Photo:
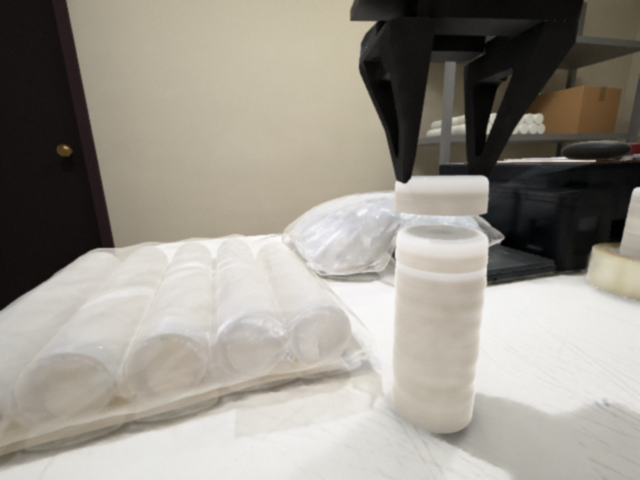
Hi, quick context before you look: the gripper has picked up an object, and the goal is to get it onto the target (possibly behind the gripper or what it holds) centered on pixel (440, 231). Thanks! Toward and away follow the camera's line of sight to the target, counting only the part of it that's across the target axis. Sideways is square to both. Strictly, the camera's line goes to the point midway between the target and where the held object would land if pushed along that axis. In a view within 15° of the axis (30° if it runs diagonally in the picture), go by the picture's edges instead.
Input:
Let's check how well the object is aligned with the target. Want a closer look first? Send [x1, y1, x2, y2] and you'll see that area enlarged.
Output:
[340, 140, 520, 320]
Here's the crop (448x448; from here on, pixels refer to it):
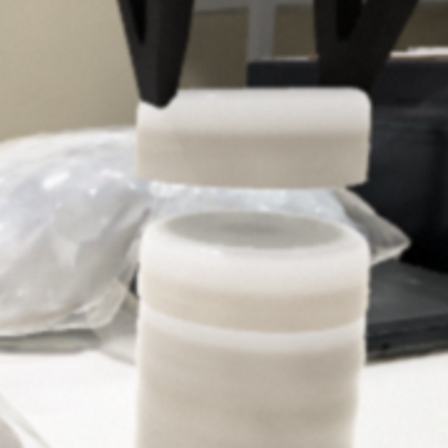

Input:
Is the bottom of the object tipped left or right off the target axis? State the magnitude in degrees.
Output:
0°

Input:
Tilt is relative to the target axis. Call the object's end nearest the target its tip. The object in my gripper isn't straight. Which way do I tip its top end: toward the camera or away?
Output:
Toward the camera.

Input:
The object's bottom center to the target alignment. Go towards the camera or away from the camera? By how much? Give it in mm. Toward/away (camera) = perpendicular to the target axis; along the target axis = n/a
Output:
Hard to tell from this view: probably between 12.0 mm towards and 0.0 mm. I'd look again from closer, or from another side.
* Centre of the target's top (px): (251,227)
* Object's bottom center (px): (244,175)
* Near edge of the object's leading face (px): (242,188)
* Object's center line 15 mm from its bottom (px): (248,113)
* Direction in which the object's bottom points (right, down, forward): [0.01, 0.98, 0.20]

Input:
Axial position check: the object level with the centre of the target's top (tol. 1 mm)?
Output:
No
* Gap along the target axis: 12.3 mm
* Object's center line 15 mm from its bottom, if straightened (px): (248,114)
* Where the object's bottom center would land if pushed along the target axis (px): (241,223)
